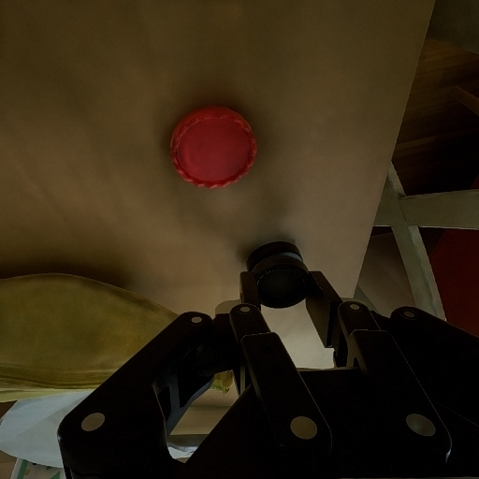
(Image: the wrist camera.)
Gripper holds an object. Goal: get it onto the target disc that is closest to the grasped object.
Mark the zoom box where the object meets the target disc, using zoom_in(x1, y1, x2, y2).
zoom_in(220, 220, 320, 320)
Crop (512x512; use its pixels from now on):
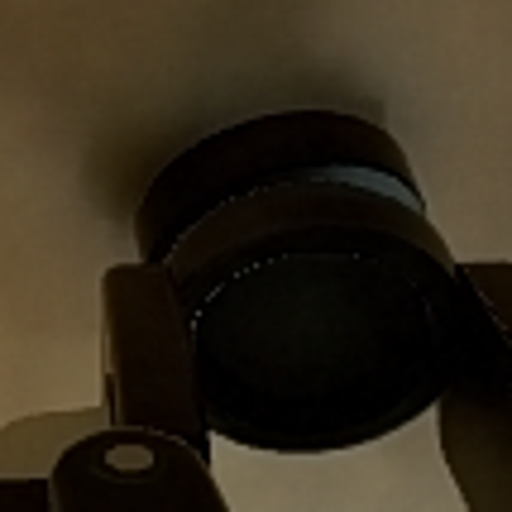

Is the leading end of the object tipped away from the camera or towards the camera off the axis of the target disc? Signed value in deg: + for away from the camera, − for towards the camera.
15

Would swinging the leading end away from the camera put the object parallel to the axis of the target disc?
No

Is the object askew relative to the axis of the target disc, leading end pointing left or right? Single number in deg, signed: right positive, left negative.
6

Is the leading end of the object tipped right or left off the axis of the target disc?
Right

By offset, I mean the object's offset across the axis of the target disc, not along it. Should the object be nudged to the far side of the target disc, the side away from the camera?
Yes

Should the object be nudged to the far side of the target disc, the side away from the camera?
Yes

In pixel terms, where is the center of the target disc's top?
(288, 256)

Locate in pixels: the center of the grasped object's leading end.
(304, 297)

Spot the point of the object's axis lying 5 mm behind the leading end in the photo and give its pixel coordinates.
(310, 330)

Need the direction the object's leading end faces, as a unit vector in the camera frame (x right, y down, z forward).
[-0.01, -0.58, 0.82]

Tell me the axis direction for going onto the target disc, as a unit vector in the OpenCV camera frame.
[-0.18, -0.73, 0.66]

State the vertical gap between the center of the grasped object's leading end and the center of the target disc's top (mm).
7.7 mm

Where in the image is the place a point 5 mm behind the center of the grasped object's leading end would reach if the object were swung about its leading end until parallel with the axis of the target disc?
(317, 337)

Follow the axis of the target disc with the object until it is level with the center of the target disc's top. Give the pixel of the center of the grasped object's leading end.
(285, 239)

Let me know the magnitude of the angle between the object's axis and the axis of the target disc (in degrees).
16°
